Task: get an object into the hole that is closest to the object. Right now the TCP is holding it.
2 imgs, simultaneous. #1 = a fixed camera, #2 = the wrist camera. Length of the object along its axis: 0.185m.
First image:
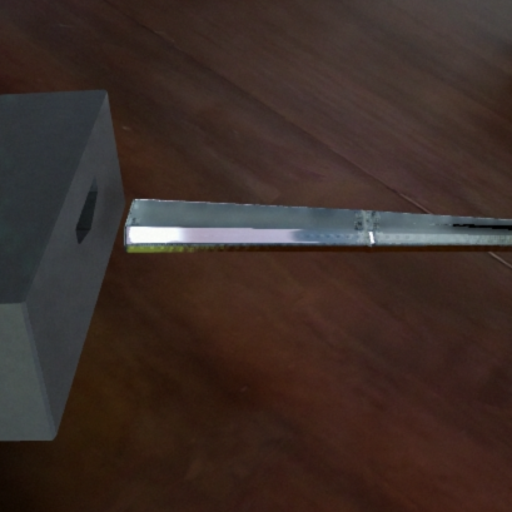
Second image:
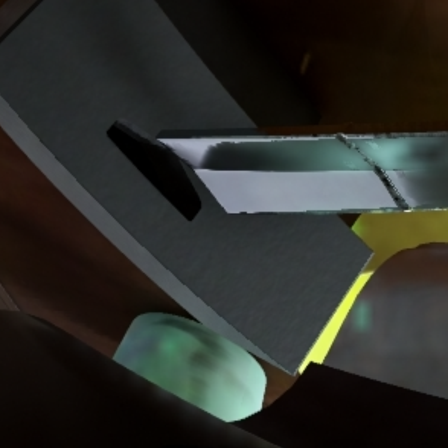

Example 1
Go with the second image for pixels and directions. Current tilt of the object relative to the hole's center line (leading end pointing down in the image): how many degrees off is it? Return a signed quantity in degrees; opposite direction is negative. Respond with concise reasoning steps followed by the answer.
Leading end at (194,170)
50 mm back along its center line: (378,167)
If it were straight, that would be at (371,210)
The difference has a component of 43.5 px up in the image
At about 8.76 px/mm, that's 43.5 / 8.76 = 5.0 mm
Its tail end leans asin(5.0 / 50) = 6° that way, so its leading end points down in the image
So: 6
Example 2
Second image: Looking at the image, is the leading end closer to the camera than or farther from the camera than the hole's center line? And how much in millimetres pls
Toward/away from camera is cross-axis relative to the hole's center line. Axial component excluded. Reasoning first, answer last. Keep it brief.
The second image: leading end at (194,170), hole at (160,164)
The first image: leading end at (124,227), hole at (88,214)
Let g be the gap along the axis, d the offset away from the second image's camera, and s the offset downward in the second image
s ≈ -0.6 mm
In the second image it looks 5.8 mm out along the axis: 0.37 g + 0.93 d = 5.8
In the first image it looks 7.3 mm out along the axis: 0.97 g - 0.11 d - 0.21 s = 7.3
Solving: g = 7.8 mm, d = 3.2 mm
So: 3.2 mm farther
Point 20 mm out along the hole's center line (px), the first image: (183,211)
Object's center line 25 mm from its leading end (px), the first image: (245,229)
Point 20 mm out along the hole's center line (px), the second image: (207,177)
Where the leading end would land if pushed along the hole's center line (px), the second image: (176,165)
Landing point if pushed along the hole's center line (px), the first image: (87,228)
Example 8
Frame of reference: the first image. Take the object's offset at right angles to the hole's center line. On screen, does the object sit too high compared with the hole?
No
